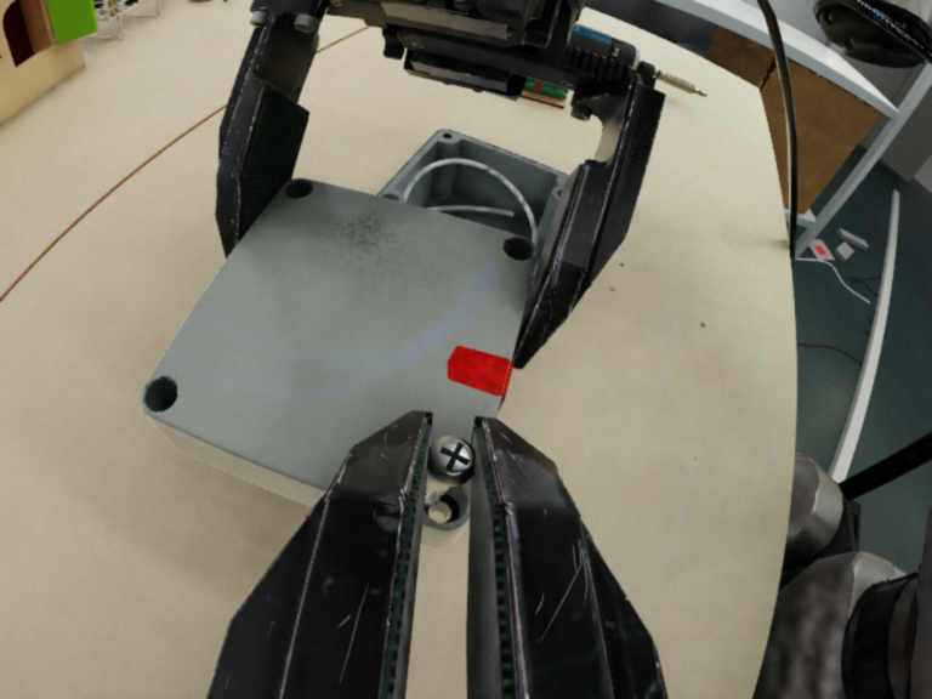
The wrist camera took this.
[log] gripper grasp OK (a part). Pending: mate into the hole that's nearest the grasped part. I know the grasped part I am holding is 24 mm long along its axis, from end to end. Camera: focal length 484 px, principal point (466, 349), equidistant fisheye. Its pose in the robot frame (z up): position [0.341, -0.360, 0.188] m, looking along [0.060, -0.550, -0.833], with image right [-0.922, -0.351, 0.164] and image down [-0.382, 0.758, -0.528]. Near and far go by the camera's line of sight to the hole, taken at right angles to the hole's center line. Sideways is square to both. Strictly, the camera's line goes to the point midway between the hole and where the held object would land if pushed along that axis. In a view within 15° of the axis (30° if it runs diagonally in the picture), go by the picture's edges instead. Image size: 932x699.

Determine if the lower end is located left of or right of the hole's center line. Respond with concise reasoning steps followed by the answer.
Lower end at (426, 496), hole at (444, 501)
Gap along the axis ≈ 1.6 mm
Pushed straight in, it lands at (425, 498)
Its miss has a component of 18.2 px left
Scale that way ≈ 5.43 px/mm
Offset = 18.2 / 5.43 = 3.4 mm
=> left
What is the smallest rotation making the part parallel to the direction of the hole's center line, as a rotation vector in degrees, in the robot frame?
[0, 4, 0]
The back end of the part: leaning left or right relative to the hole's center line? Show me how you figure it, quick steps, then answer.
Lower end at (426, 496)
20 mm back along its center line: (448, 464)
If it were straight, that would be at (439, 461)
The difference has a component of 10.2 px right
At about 6.98 px/mm, that's 10.2 / 6.98 = 1.5 mm
Its back end leans asin(1.5 / 20) = 4° that way, so its lower end points left
=> right
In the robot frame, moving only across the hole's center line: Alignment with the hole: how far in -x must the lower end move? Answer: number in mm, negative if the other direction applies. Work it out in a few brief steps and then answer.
Move right ≈ 3.4 mm, along [-1.00, 0.01, 0.00]
Move away from the camera ≈ 0.9 mm, along [-0.01, -1.00, 0.00]
x: 3.4 × -1.0 + 0.9 × -0.01 = -3.4 mm
=> 3.4
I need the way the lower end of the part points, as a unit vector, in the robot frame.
[0.07, 0.01, -1.00]
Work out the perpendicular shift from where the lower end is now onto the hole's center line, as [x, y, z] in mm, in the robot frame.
[-3.4, -0.9, 0.0]
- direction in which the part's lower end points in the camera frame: [-0.23, 0.50, 0.83]
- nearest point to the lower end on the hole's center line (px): (445, 499)
